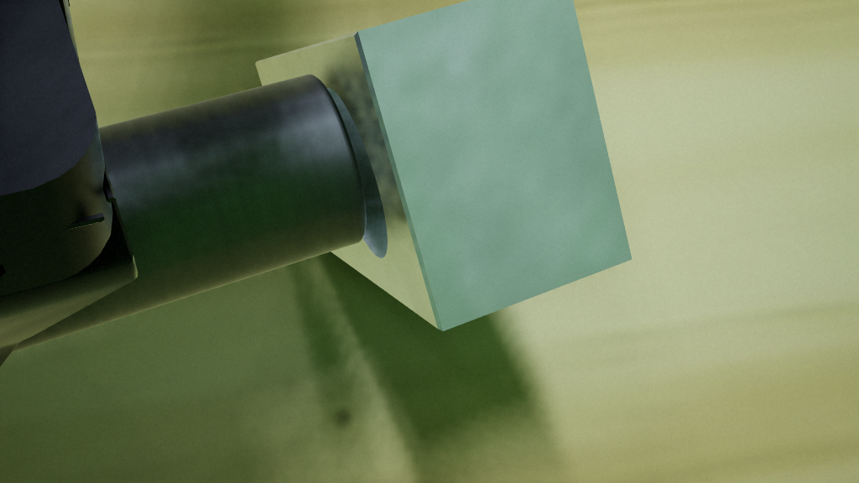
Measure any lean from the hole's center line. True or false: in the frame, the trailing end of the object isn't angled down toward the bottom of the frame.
True
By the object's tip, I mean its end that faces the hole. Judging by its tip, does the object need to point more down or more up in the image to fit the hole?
up
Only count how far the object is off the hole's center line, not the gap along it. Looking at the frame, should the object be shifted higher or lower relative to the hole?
Lower
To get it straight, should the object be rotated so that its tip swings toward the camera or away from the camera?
Toward the camera
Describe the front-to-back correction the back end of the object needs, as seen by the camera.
Leaning away from the camera
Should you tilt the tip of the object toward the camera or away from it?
toward
